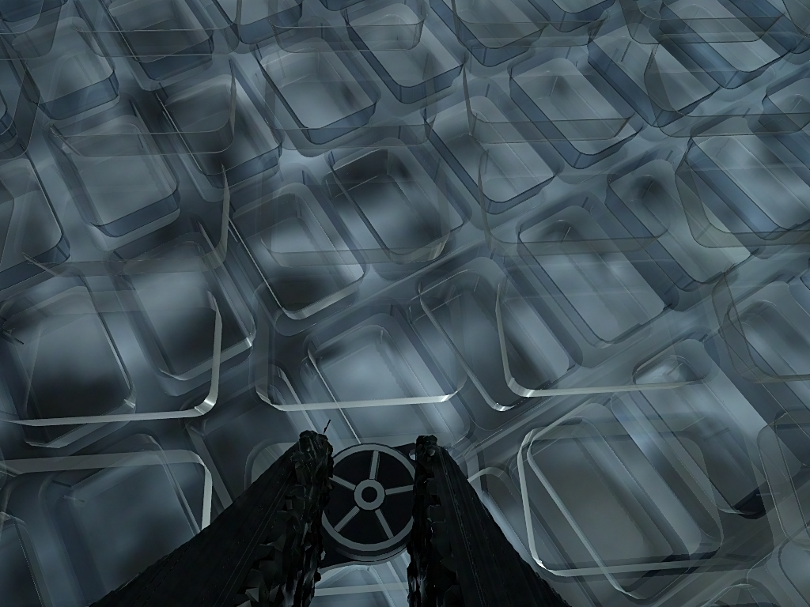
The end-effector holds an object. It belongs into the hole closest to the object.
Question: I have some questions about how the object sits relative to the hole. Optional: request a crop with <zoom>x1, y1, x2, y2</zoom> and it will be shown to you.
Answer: <zoom>120, 197, 530, 607</zoom>
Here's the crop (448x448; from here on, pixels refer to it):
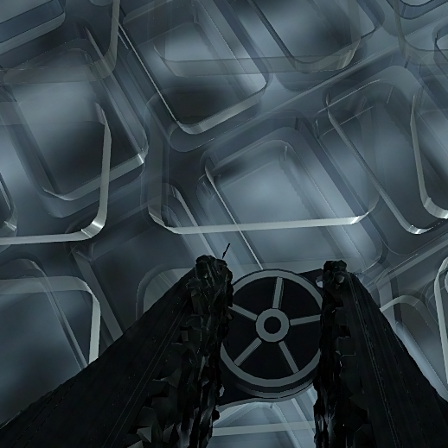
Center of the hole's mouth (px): (270, 342)
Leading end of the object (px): (272, 338)
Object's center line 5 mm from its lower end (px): (272, 328)
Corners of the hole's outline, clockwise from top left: (141, 268), (389, 252), (409, 422), (135, 444)
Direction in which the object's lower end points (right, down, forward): [-0.05, 0.58, 0.81]
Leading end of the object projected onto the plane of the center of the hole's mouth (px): (272, 339)
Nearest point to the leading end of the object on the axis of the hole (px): (270, 340)
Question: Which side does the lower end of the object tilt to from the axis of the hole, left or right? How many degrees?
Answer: Left, 1°
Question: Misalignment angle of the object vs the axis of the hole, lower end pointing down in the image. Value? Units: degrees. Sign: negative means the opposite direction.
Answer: 11
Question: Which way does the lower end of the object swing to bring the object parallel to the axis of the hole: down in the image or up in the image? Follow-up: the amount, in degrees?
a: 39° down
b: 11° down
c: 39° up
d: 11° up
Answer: d
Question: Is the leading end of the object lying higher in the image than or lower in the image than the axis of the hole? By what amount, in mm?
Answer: Higher, 0.4 mm
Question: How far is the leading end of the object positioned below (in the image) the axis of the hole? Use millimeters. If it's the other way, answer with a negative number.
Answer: -0.4
